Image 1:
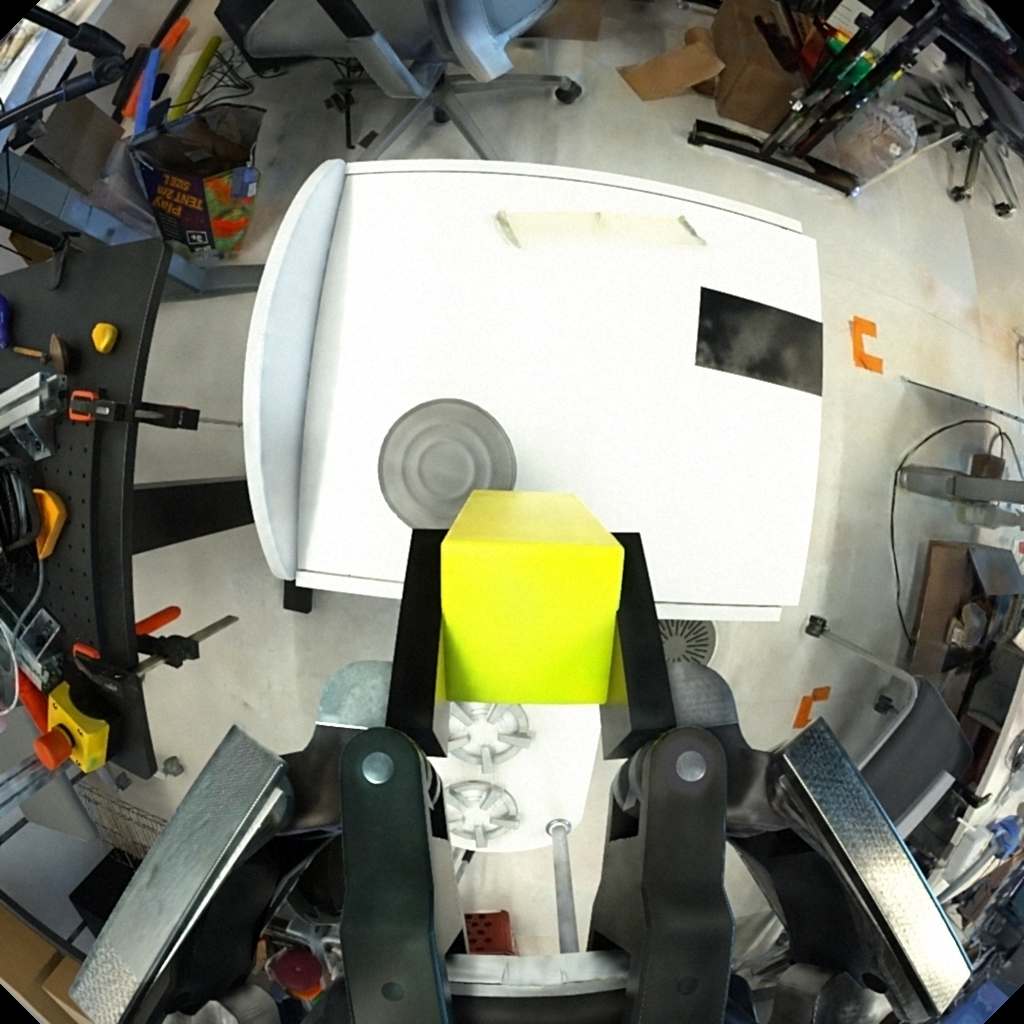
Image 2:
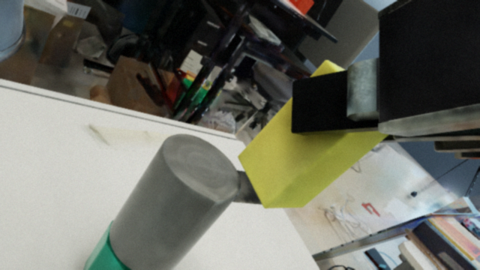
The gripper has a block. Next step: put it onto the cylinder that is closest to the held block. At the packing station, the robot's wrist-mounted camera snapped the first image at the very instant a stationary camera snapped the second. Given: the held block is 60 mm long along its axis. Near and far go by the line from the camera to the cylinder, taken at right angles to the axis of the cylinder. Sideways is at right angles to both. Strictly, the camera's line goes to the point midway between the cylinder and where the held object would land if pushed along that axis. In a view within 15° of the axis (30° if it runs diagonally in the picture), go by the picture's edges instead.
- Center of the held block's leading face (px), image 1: (522, 542)
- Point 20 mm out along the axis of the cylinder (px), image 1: (433, 472)
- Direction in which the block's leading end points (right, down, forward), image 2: [-0.58, 0.67, 0.46]
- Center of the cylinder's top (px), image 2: (203, 165)
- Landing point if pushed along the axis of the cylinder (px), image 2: (256, 197)
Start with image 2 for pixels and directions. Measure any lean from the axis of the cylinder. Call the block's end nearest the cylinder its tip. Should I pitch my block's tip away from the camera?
No.
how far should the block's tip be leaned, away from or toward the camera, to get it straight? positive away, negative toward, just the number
-3°
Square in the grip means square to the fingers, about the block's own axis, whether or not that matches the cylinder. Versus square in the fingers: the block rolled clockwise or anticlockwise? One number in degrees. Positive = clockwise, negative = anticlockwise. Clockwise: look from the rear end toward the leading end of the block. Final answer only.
1
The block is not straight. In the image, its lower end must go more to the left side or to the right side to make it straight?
right
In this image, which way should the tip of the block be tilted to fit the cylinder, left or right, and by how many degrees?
Right, 4 degrees
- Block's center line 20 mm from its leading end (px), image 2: (297, 156)
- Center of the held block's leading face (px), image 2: (270, 182)
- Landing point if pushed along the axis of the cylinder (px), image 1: (521, 536)
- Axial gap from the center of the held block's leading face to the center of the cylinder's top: 11 mm
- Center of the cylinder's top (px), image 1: (444, 471)
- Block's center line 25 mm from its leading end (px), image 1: (524, 568)
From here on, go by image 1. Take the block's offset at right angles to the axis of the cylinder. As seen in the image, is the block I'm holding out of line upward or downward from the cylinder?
downward
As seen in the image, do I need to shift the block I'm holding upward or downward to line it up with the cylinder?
upward
